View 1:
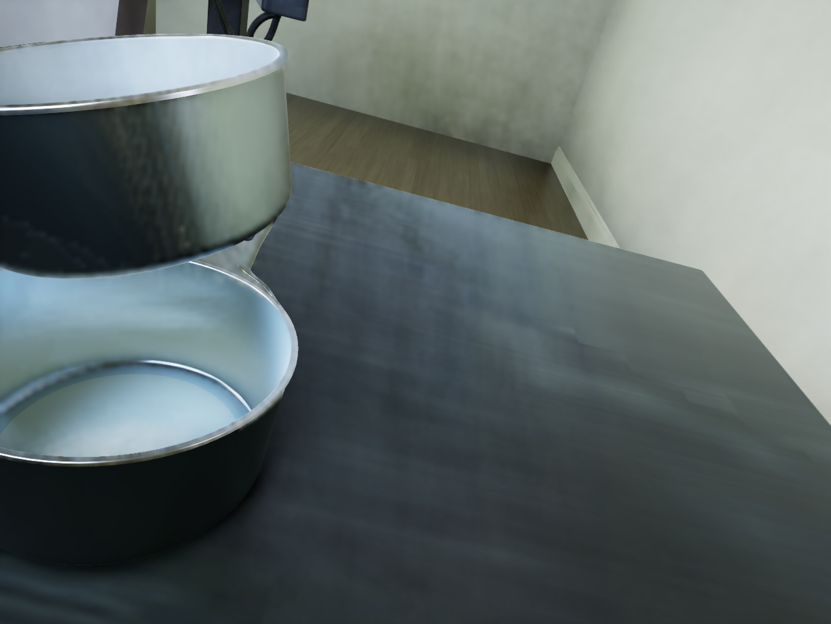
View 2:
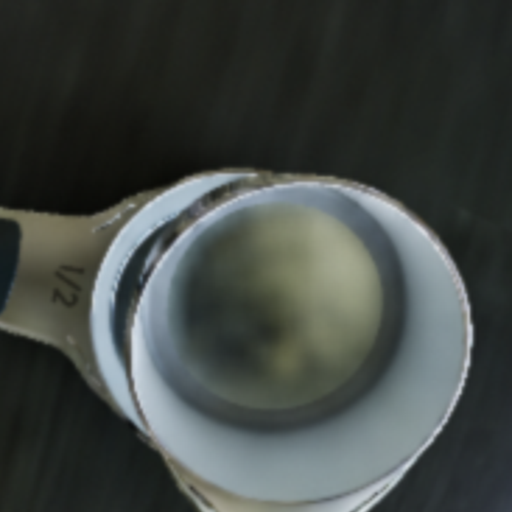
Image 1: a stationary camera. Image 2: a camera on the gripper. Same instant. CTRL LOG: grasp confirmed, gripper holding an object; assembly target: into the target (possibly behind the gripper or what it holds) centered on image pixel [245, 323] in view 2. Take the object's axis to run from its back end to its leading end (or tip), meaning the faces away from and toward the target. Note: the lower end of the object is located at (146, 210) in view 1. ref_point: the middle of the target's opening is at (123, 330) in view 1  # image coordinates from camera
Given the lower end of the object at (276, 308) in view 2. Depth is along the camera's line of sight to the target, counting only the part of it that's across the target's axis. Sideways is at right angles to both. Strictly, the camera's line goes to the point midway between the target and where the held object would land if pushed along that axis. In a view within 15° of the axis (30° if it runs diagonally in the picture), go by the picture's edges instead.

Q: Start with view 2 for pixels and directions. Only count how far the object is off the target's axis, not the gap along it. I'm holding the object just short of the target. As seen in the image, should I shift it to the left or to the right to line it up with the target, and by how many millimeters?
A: To the left, 1.1 mm
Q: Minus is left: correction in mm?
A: -1.1 mm
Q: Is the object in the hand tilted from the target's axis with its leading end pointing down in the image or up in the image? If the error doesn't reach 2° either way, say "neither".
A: Up
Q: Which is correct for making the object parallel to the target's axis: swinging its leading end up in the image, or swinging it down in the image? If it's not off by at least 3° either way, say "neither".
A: Down
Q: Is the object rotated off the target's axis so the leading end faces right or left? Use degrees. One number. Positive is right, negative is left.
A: 0
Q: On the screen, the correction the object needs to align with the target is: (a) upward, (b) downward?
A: (b) downward
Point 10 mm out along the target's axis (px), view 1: (122, 290)
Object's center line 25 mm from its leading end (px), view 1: (103, 66)
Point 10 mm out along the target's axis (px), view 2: (253, 326)
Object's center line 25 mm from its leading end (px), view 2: (305, 354)
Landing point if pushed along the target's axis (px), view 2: (250, 303)
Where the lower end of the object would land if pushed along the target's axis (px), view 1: (146, 335)
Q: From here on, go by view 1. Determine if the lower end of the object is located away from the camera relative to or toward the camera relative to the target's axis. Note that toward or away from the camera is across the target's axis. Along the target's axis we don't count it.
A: Toward
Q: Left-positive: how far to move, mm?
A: 4.4 mm
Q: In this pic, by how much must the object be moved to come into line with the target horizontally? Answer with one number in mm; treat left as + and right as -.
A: +4.4 mm
